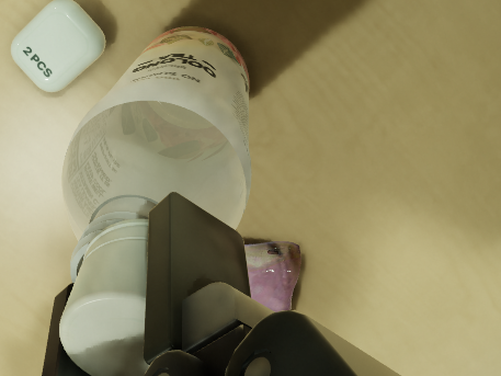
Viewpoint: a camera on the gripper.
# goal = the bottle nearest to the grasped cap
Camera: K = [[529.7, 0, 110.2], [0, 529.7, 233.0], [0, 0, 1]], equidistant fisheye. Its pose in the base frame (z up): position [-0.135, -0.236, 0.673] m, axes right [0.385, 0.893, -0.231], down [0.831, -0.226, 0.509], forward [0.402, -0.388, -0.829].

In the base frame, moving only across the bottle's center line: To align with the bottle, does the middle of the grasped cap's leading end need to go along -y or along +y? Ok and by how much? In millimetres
10.9 mm -y
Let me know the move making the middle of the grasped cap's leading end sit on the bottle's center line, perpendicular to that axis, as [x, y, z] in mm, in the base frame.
[2.8, -10.9, 0.0]
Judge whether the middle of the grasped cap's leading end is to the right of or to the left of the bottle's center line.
Right
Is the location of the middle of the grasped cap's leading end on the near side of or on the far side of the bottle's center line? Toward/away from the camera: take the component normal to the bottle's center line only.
Near side
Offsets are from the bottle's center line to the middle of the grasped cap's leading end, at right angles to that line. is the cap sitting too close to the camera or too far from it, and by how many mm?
too close to the camera, 8.7 mm
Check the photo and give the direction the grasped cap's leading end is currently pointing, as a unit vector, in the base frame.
[-0.10, 0.05, -0.99]
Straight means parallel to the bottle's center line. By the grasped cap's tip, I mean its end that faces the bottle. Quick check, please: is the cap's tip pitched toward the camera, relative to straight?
Yes
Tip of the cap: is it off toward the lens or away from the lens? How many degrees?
Toward the lens, 6°
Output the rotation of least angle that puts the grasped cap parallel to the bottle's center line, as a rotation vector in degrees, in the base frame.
[-3, -6, 0]
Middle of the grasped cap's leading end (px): (150, 273)
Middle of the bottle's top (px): (118, 280)
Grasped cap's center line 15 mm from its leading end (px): (138, 320)
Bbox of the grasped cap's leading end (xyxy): [84, 217, 219, 321]
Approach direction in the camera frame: [0.23, -0.51, 0.83]
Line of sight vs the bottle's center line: 38°
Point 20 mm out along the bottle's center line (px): (98, 332)
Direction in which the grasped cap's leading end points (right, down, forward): [0.23, -0.60, 0.76]
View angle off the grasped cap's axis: 43°
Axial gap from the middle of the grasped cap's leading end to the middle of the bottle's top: 4.9 mm
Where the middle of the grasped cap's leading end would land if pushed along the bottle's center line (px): (154, 262)
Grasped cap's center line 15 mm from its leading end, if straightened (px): (138, 314)
